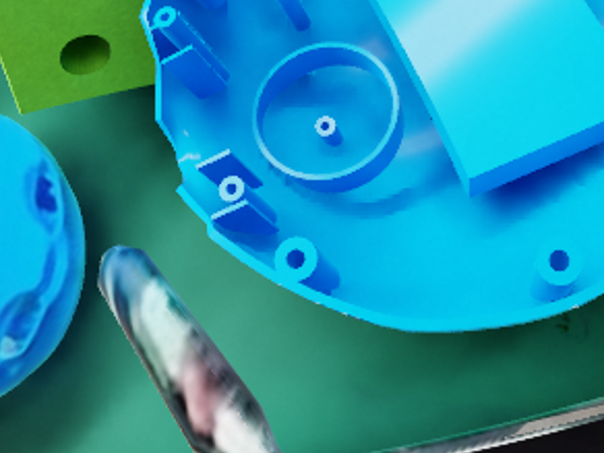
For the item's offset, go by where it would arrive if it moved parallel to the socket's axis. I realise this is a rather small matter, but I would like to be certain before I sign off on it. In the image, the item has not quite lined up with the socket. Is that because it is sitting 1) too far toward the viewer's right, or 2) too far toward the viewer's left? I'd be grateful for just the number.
2
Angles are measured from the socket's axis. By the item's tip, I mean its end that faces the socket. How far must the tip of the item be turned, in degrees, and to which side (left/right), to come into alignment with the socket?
15 degrees, right
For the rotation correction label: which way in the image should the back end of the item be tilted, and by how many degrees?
Left, 15°
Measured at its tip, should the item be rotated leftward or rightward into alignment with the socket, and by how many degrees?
Rightward, 15°
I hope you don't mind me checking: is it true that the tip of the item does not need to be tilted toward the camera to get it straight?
No
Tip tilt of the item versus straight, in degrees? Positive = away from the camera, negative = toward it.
+14°
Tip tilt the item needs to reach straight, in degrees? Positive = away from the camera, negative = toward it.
-14°
